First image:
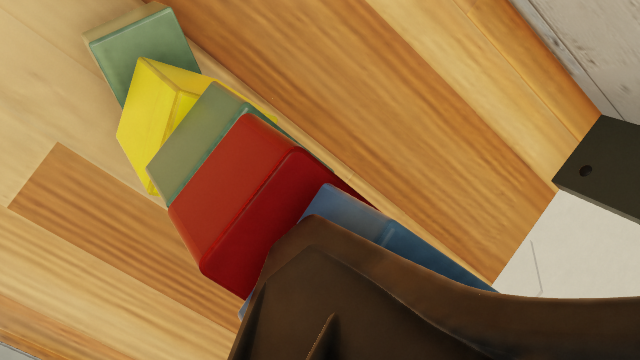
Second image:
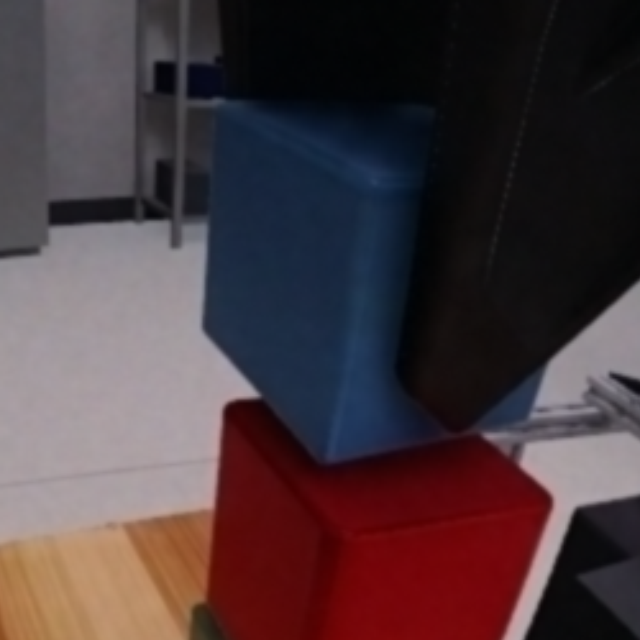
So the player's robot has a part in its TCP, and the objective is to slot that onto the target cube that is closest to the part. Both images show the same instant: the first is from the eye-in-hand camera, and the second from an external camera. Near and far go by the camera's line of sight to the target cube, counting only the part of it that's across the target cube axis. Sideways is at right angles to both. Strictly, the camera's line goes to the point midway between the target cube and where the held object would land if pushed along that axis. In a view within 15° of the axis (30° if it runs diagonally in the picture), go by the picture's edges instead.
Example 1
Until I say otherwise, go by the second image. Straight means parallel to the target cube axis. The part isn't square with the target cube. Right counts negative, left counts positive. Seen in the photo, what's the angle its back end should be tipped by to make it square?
2°
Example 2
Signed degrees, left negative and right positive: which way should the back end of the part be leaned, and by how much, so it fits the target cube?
-2°
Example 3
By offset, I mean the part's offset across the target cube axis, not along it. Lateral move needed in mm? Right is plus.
4.2 mm
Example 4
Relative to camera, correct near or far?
Near
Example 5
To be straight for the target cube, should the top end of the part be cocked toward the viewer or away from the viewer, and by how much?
Away from the viewer, 8°
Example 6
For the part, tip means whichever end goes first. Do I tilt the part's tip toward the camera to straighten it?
Yes.
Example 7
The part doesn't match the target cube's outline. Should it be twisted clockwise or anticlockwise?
clockwise
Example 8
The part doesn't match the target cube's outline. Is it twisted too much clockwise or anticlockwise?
anticlockwise
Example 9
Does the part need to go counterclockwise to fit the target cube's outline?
No
